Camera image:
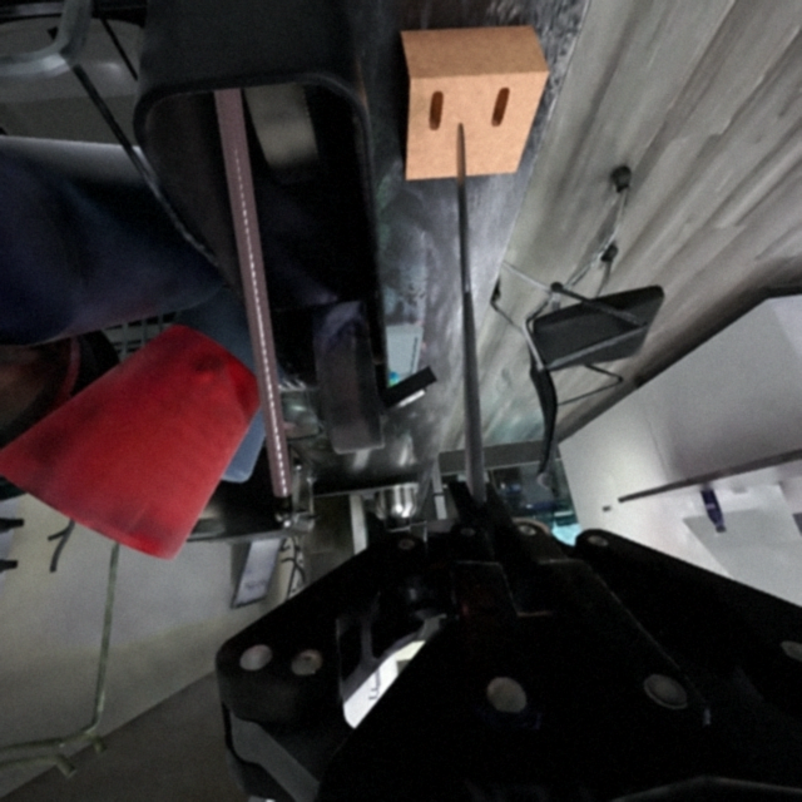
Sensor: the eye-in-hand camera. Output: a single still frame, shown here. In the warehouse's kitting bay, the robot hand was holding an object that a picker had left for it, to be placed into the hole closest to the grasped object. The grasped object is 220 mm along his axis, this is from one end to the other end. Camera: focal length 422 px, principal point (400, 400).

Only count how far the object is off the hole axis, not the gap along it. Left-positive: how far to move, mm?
10.0 mm
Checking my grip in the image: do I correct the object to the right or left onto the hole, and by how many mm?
Left, 10.0 mm
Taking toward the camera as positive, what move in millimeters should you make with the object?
-5.9 mm
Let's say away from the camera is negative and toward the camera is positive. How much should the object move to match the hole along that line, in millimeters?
-5.9 mm
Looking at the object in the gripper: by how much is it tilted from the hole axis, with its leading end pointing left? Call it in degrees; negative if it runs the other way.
-8
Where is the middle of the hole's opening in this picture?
(435, 111)
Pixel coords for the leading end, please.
(459, 128)
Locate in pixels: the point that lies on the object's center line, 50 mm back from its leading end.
(462, 203)
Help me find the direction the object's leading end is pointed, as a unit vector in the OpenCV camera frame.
[0.01, -0.94, 0.34]
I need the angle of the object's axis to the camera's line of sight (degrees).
38 degrees
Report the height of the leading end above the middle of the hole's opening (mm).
25.3 mm
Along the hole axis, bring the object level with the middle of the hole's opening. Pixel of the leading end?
(451, 94)
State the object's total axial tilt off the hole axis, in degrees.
8 degrees
